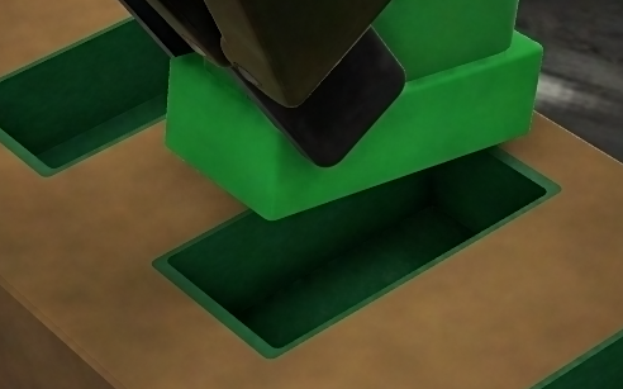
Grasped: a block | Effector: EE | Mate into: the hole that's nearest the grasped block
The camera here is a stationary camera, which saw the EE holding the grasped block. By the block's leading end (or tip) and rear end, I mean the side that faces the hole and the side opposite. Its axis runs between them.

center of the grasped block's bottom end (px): x=350, y=138
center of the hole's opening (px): x=359, y=225
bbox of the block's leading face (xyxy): [161, 65, 532, 223]
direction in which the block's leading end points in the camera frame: [-0.08, 0.86, 0.50]
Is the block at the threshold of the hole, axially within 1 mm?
no
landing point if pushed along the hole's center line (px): x=352, y=182
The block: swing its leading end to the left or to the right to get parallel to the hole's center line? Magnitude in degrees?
right, 8 degrees
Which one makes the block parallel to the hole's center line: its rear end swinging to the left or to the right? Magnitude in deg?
left, 8 degrees
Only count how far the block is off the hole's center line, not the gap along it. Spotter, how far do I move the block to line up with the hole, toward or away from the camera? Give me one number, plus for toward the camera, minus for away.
+12.8 mm
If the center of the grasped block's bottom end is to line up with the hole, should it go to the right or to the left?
right
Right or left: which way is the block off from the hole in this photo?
It's off to the left.
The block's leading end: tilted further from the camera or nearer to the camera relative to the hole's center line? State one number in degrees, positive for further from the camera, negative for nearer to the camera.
-7
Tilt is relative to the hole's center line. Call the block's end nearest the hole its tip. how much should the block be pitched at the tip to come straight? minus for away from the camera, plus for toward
-7°
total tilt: 11 degrees
